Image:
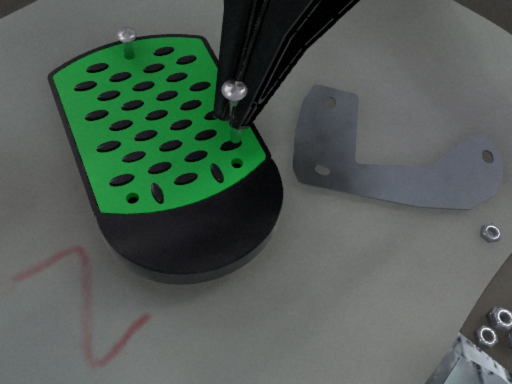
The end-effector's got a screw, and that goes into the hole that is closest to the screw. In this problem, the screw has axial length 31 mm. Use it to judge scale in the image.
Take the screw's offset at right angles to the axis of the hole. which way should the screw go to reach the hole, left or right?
right
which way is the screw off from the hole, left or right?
left
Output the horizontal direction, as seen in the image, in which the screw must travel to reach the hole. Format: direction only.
right
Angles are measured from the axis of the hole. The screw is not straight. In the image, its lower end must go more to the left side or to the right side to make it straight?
left
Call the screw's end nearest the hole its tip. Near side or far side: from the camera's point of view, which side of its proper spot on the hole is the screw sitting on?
Far side
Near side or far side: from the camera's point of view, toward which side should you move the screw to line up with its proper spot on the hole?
Near side
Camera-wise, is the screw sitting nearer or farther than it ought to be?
farther
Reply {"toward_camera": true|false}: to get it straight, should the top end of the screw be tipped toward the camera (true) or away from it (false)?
{"toward_camera": false}
